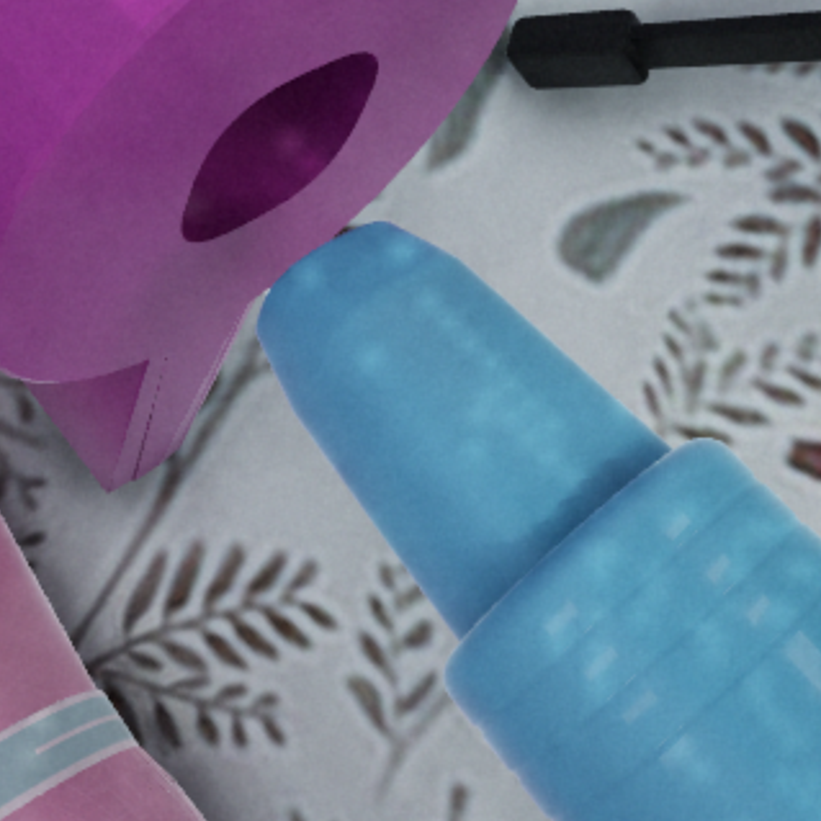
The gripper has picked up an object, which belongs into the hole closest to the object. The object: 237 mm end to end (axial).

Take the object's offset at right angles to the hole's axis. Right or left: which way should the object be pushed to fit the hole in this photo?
It should be pushed to the right.
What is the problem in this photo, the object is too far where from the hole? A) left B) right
A
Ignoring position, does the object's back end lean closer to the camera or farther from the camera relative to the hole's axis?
closer
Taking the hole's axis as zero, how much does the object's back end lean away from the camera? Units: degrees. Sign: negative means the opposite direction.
-5
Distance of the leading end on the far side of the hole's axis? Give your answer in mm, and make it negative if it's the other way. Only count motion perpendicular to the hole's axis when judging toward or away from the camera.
-5.9
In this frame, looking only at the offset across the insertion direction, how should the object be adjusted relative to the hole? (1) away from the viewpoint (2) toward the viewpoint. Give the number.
1
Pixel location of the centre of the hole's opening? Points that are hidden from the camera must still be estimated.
[280, 150]
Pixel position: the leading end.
[320, 276]
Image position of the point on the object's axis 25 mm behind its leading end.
[492, 465]
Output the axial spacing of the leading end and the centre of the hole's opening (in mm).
15.2
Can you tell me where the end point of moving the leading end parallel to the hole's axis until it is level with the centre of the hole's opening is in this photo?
[226, 171]
